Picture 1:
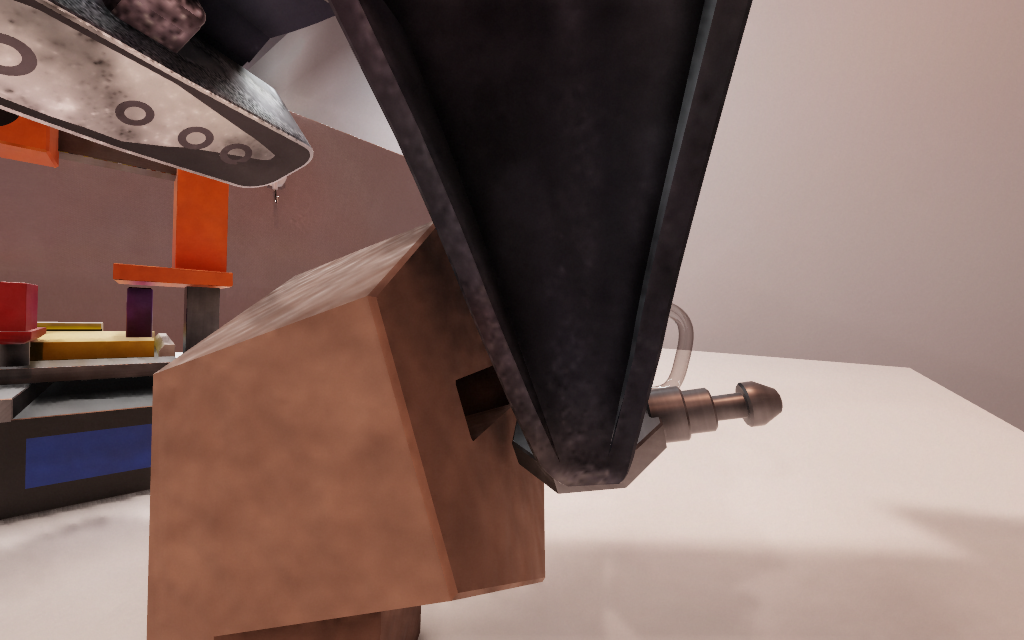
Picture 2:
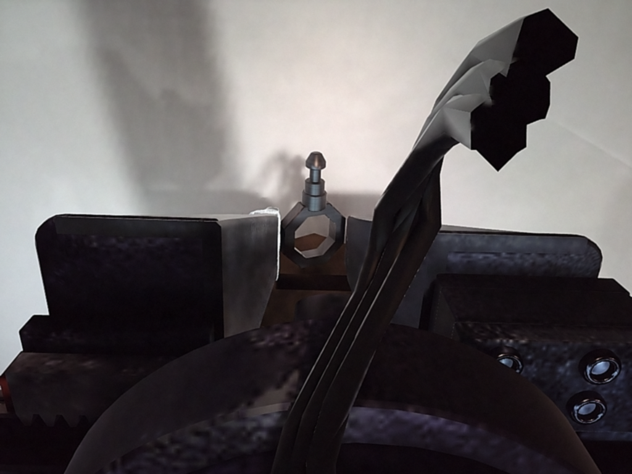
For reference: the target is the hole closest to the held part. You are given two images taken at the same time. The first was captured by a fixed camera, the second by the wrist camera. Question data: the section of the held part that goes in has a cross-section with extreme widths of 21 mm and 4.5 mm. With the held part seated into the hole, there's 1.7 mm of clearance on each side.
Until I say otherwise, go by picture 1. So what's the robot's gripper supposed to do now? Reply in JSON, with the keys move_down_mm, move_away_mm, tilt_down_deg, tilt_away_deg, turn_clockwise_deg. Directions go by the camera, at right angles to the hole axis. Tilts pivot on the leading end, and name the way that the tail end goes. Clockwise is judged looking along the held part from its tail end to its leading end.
{"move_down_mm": -7.0, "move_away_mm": -2.4, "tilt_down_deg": -6, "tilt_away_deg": -1, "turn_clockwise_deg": 25}
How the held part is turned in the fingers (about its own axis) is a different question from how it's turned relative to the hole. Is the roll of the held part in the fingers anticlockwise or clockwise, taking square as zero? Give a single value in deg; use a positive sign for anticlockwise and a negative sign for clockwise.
24
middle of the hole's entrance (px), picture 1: (491, 393)
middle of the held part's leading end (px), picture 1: (519, 433)
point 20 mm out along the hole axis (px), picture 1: (618, 358)
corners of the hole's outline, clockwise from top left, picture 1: (454, 380), (504, 361), (516, 402), (472, 442)
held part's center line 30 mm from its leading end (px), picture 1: (726, 406)
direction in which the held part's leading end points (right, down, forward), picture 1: [-0.95, 0.19, 0.24]
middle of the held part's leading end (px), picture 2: (311, 262)
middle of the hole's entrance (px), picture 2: (315, 282)
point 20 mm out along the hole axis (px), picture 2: (317, 227)
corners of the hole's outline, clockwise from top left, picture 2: (276, 273), (353, 275), (355, 291), (274, 289)
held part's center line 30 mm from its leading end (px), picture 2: (315, 174)
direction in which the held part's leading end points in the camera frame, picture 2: [-0.05, 0.89, 0.45]
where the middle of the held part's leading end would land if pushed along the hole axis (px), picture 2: (310, 268)
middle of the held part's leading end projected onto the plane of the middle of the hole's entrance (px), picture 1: (506, 436)
